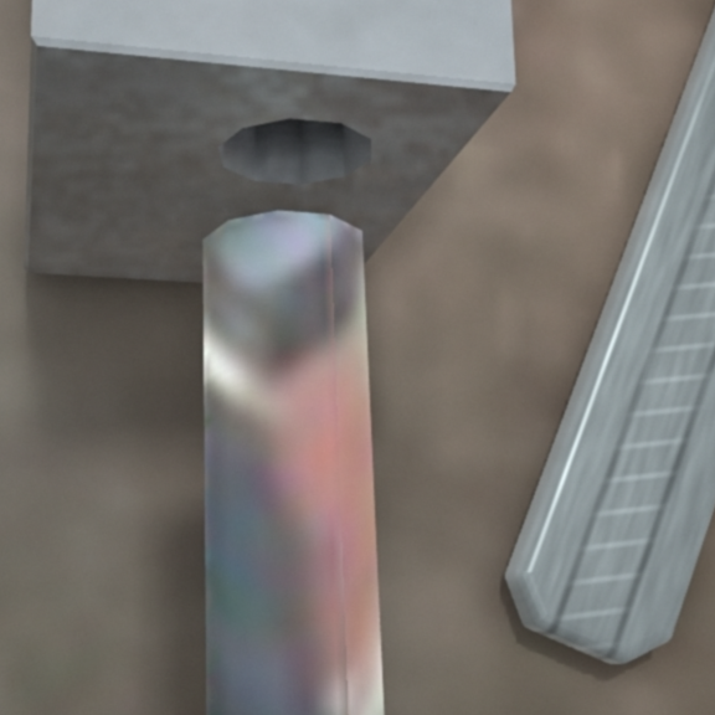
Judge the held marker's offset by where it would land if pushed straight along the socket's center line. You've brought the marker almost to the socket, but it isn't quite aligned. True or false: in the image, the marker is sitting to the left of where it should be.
True
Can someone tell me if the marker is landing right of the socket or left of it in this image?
It's landing left of it.
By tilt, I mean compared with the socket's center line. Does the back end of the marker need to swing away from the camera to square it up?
Yes
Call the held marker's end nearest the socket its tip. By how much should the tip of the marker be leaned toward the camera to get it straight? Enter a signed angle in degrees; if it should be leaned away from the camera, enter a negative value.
4°
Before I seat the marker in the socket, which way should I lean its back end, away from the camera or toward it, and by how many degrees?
Away from the camera, by 4 degrees.
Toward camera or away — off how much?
7.9 mm toward the camera.
